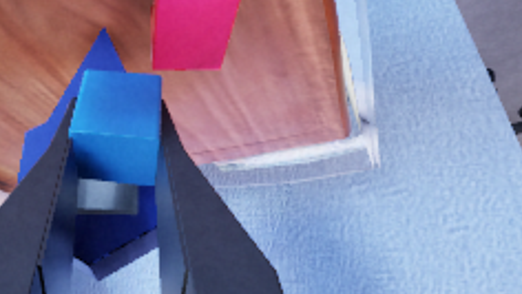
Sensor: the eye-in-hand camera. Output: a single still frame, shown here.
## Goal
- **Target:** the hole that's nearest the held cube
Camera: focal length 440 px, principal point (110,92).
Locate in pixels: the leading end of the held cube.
(119,150)
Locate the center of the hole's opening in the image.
(94,171)
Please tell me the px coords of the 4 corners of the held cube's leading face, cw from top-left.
(88,118), (159,125), (154,187), (75,178)
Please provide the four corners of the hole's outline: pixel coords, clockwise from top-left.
(60,137), (133,137), (132,209), (52,208)
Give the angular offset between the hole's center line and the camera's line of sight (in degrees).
23°
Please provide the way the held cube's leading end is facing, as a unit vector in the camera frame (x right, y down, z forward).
[0.02, 0.68, 0.73]
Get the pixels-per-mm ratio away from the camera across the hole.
2.3
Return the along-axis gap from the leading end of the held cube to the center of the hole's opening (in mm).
9.1 mm
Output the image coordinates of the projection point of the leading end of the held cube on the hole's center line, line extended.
(91,162)
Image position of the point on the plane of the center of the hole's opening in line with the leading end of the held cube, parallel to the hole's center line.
(120,160)
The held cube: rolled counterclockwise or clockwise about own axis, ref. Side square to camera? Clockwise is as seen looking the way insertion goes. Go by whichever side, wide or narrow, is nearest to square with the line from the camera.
Clockwise
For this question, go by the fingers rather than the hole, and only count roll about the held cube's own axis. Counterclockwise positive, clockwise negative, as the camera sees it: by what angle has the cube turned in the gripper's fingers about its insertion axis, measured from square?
-6°
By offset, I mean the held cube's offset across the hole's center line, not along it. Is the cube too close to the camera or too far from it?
Too far
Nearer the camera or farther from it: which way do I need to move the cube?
Nearer the camera.
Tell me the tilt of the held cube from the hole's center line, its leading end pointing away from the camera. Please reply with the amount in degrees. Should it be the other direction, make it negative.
-9
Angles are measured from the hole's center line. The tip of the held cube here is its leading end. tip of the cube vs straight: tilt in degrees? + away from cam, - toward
-9°
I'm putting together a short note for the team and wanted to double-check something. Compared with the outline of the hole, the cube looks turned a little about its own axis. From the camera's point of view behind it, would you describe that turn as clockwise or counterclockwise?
Clockwise
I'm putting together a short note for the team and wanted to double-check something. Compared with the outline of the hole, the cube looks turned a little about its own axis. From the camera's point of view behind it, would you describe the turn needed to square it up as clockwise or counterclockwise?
Counterclockwise
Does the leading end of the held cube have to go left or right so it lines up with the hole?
Left
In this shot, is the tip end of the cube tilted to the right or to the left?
It's tilted to the left.
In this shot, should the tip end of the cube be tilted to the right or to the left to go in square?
It should be tilted to the right.
